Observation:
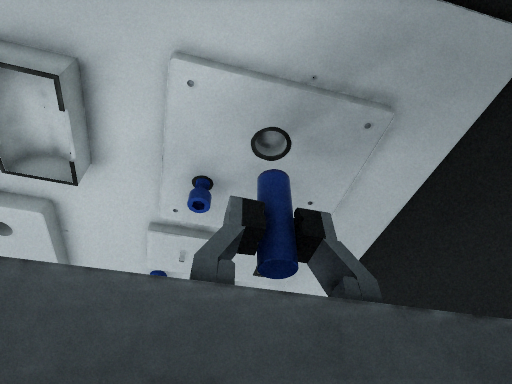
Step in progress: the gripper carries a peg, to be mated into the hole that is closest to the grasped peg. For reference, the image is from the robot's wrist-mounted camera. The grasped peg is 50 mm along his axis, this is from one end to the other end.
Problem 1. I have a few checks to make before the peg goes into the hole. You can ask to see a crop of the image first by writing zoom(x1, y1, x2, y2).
zoom(190, 90, 390, 290)
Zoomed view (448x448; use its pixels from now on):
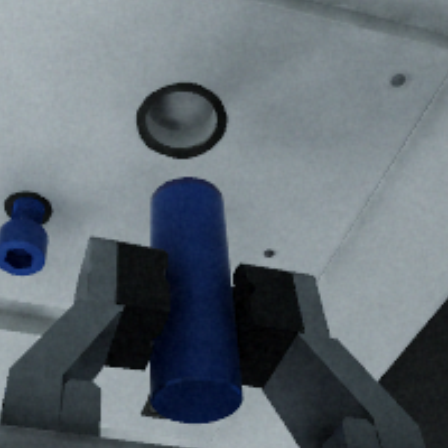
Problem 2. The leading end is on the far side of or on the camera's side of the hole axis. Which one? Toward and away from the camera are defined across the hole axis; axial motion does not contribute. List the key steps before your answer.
Leading end at (186, 202), hole at (181, 121)
Gap along the axis ≈ 23.4 mm
Pushed straight in, it lands at (183, 138)
Its miss has a component of 16.6 px away from the camera
Scale that way ≈ 3.35 px/mm
Offset = 16.6 / 3.35 = 5.0 mm
Answer: Far side
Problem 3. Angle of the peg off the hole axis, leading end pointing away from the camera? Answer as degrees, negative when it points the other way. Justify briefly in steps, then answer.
If it were straight, the peg would be seen about 42° from end-on
It's seen about 45° from end-on
Its tail end leans 45 - 42 = 3° away from the camera, so its leading end points towards the camera
Answer: -3
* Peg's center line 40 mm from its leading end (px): (193, 356)
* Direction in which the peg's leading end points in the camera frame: [0.00, -0.73, 0.68]
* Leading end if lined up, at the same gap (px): (184, 185)
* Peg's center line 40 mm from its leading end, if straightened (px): (193, 349)
